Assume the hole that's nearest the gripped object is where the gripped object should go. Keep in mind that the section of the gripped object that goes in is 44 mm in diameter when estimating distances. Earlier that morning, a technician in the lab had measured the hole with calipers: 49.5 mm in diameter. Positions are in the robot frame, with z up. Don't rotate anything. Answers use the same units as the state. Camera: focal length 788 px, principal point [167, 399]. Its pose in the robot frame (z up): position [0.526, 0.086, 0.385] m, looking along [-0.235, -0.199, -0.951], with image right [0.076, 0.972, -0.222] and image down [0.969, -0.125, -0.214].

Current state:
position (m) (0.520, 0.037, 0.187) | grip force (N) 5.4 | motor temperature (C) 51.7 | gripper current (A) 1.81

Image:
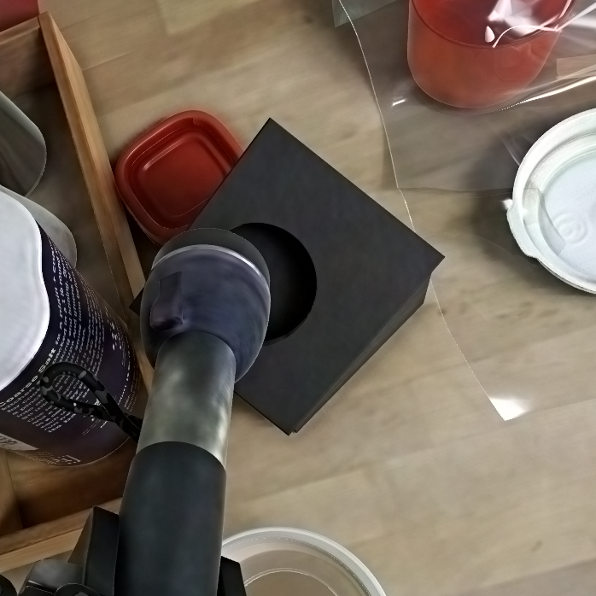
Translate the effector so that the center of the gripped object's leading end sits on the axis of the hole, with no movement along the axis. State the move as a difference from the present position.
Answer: (0.007, 0.011, -0.003)
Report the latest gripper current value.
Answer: 1.81 A
